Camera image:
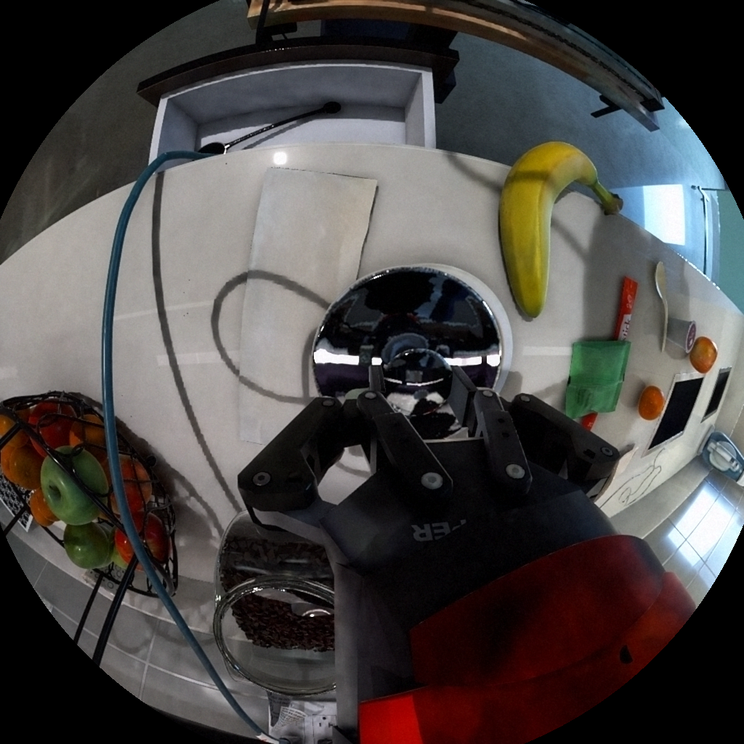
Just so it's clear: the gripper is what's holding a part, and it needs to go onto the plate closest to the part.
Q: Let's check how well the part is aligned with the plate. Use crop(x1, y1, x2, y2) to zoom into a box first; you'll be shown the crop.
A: crop(190, 100, 600, 510)
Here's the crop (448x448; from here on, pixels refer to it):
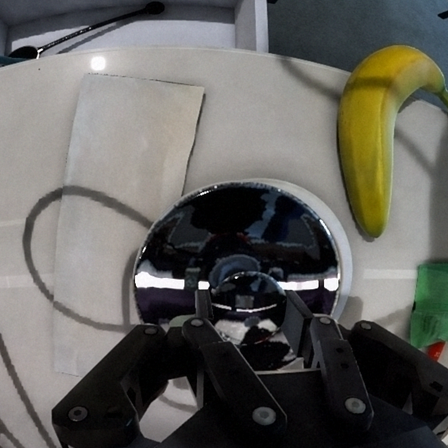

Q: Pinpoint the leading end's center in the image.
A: [237, 282]

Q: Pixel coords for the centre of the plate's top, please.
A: [261, 290]

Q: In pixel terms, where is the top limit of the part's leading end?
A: [240, 180]

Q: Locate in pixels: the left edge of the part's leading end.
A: [136, 283]

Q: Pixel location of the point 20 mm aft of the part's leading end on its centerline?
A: [242, 294]

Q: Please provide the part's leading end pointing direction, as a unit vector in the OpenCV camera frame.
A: [-0.02, -0.39, 0.92]

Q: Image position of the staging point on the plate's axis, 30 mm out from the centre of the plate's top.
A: [276, 308]

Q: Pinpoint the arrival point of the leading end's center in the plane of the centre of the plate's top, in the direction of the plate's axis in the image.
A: [235, 279]

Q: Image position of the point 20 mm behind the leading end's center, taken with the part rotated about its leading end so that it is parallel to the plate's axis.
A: [244, 294]

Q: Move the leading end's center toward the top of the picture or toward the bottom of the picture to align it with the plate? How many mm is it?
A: 8.4 mm down

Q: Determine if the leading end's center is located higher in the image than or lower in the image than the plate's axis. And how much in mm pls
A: 8.4 mm higher

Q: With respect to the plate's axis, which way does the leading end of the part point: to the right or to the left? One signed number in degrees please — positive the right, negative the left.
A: +5

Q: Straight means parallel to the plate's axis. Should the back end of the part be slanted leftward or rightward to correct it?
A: It should be slanted rightward.
